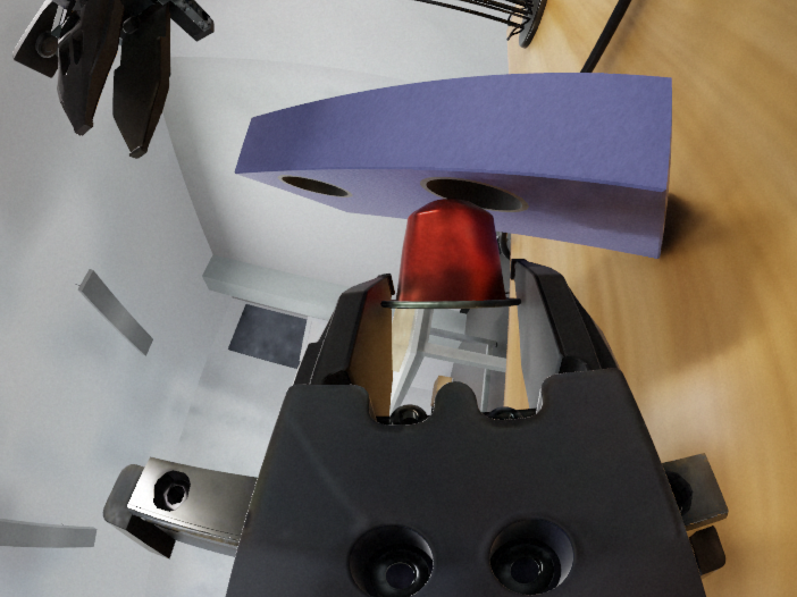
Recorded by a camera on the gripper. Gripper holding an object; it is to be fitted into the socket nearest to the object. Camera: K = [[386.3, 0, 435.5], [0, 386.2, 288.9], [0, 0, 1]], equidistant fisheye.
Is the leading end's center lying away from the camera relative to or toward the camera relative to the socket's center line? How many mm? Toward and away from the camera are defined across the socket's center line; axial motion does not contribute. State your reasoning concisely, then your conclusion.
Leading end at [449, 203], socket at [474, 195]
Gap along the axis ≈ 4.6 mm
Pushed straight in, it lands at [452, 187]
Its miss has a component of 3.4 px toward the camera
Scale that way ≈ 0.86 px/mm
Offset = 3.4 / 0.86 = 4.0 mm
Answer: 4.0 mm toward

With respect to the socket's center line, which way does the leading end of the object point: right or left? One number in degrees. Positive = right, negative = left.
-14

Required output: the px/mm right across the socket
3.6

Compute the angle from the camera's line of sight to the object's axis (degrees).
77
